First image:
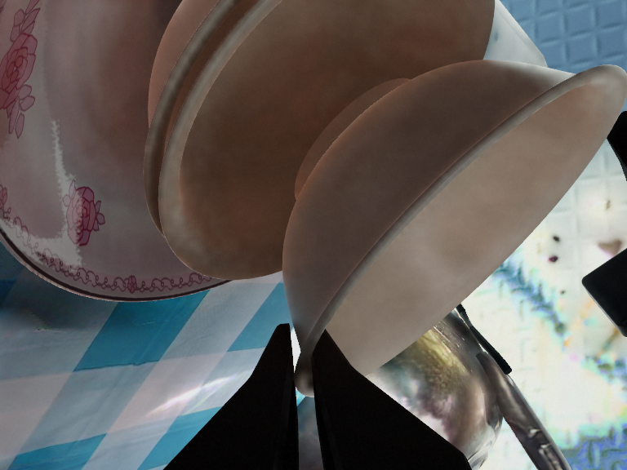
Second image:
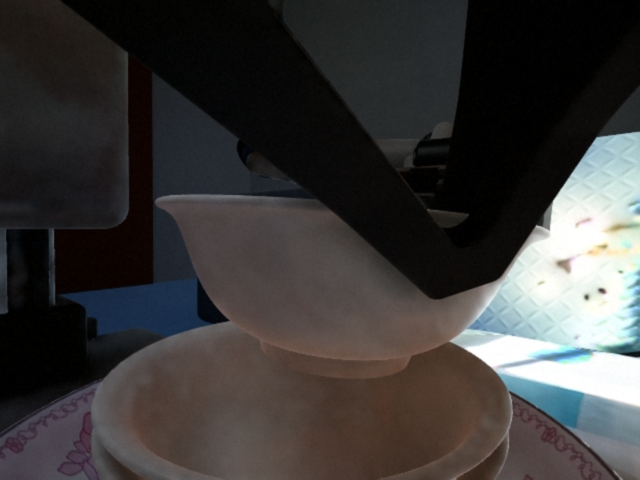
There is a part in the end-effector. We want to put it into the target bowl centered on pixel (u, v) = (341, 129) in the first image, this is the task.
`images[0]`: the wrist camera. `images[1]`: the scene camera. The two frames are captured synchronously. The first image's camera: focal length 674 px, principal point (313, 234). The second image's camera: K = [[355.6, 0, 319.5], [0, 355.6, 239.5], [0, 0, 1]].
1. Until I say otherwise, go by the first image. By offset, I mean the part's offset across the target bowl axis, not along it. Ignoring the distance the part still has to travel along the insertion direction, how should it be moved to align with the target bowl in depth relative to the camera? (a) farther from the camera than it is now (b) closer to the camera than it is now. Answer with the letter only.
b

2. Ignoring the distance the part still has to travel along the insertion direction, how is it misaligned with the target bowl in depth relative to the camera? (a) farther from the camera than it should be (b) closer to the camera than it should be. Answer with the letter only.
a

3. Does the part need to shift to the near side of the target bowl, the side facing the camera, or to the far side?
near

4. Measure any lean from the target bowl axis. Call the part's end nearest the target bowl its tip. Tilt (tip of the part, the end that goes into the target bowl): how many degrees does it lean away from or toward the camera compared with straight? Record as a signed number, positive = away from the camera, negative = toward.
-4°

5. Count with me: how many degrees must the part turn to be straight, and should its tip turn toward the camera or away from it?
4 degrees, away from the camera.

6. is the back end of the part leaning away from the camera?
yes

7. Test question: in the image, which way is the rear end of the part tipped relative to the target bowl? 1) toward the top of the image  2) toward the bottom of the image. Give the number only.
2
